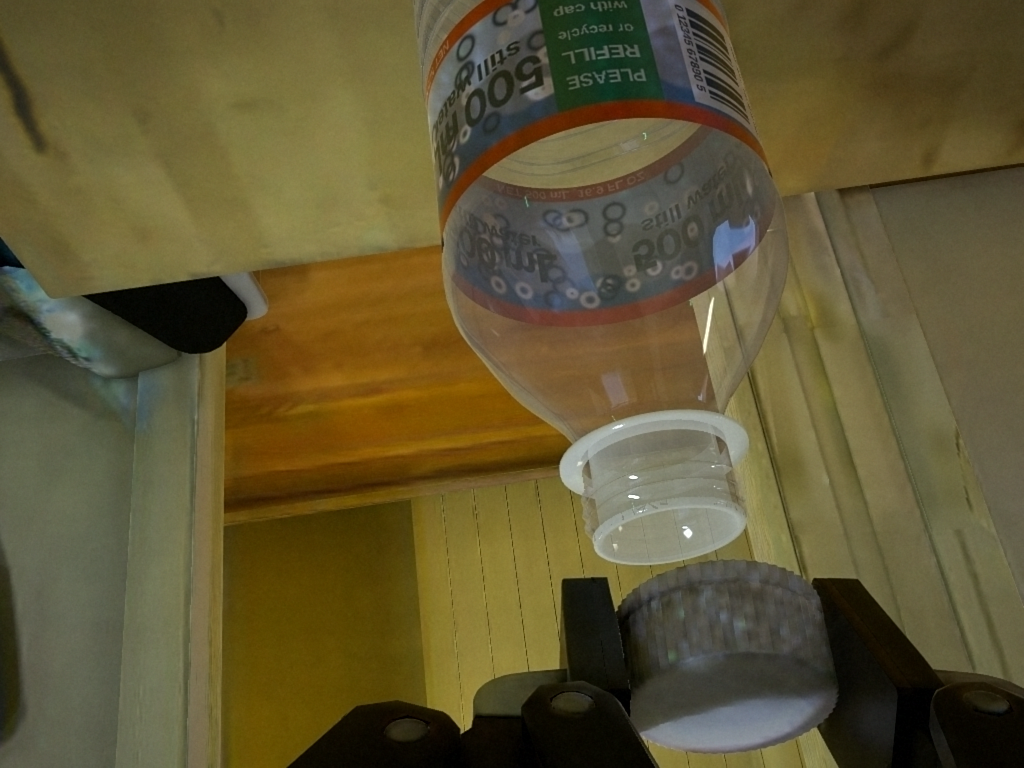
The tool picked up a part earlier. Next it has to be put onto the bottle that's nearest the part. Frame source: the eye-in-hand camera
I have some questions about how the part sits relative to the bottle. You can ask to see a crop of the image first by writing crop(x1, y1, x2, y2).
crop(480, 278, 970, 768)
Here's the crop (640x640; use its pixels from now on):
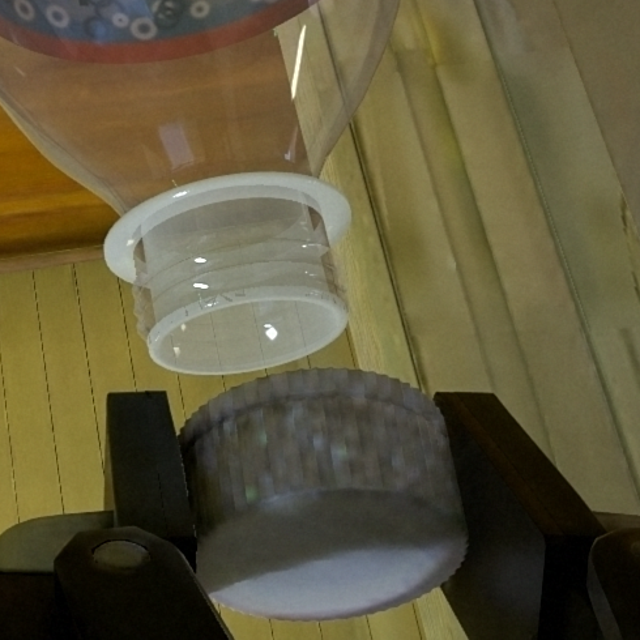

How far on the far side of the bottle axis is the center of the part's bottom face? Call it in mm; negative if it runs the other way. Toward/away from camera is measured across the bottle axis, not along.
-8.4

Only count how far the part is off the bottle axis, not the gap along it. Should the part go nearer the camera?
No

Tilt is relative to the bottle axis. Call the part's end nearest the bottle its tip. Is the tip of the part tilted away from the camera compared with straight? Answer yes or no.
yes

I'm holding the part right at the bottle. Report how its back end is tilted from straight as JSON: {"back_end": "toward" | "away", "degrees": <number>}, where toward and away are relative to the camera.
{"back_end": "toward", "degrees": 15.1}

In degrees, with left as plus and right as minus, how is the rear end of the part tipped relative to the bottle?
+2.7°

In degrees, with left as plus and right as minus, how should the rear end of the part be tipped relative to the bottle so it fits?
-2.7°
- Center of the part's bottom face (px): (307, 442)
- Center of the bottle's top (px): (248, 337)
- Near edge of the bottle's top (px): (239, 300)
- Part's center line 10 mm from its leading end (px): (320, 522)
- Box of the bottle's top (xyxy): [147, 296, 348, 375]
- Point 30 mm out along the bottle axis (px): (297, 582)
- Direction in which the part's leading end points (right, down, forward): [-0.01, -0.72, 0.70]
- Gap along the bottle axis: 16.7 mm
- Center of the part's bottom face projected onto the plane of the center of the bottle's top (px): (278, 306)
